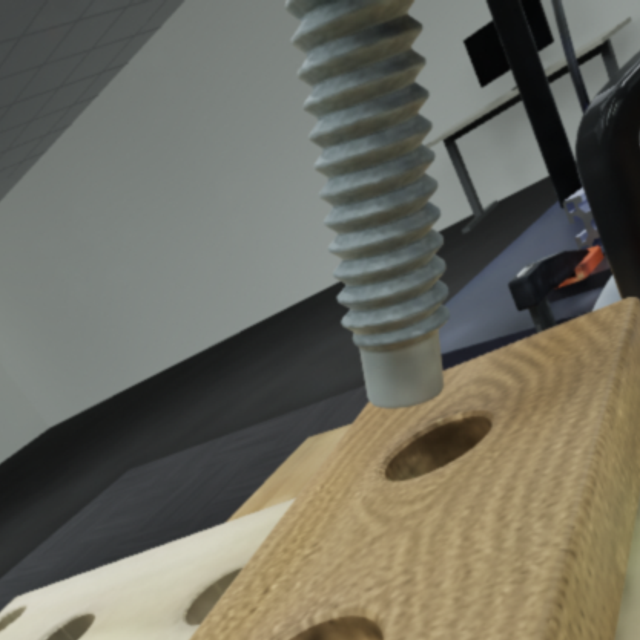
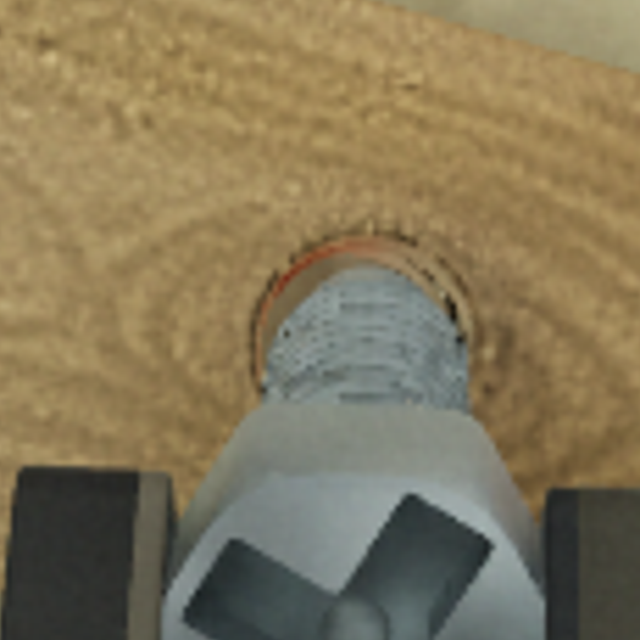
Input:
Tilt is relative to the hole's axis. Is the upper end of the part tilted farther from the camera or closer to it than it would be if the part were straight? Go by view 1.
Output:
closer

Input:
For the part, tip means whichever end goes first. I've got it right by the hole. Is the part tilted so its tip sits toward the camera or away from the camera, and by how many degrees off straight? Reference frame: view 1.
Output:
Tip away from the camera, 6°

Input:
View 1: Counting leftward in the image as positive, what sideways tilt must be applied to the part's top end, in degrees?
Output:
18°

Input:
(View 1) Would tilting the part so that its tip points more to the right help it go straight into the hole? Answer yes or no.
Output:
yes
